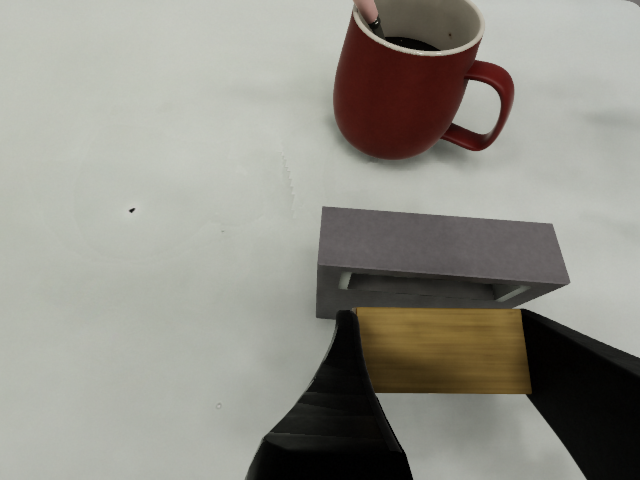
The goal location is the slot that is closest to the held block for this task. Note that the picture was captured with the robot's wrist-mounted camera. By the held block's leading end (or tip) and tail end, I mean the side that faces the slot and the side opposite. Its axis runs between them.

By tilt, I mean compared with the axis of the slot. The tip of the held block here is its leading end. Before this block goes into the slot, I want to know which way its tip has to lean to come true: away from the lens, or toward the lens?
Away from the lens
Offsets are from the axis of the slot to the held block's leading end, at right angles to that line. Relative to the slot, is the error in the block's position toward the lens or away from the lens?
Toward the lens
